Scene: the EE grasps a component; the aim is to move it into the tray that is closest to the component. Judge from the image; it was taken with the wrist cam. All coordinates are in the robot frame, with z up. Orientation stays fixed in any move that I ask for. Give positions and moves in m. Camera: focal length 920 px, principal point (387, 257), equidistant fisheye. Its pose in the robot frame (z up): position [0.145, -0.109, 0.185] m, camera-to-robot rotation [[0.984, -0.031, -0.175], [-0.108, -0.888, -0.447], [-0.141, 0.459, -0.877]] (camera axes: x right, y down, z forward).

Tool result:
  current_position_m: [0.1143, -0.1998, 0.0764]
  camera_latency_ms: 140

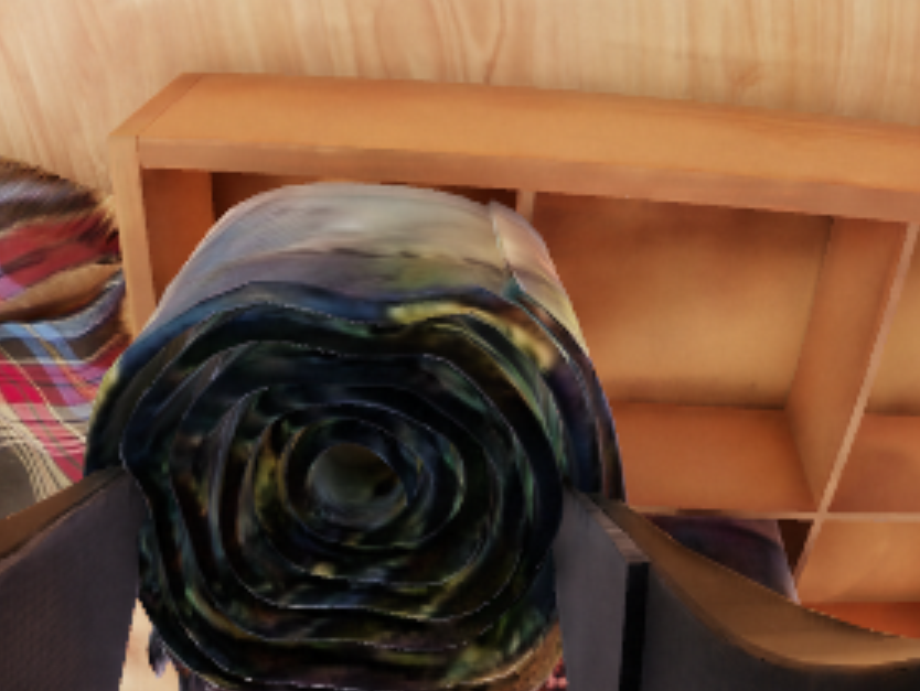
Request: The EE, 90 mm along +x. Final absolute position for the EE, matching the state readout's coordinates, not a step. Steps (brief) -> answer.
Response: Now at [0.1143, -0.1998, 0.0764]
Move by [0.0900, 0.0000, 0.0000]
x: 0.1143 + 0.0900 = 0.2043
y: -0.1998 + 0.0000 = -0.1998
z: 0.0764 + 0.0000 = 0.0764
=> [0.2043, -0.1998, 0.0764]

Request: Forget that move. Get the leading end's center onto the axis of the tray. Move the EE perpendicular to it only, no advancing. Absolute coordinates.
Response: [0.1021, -0.2011, 0.0764]
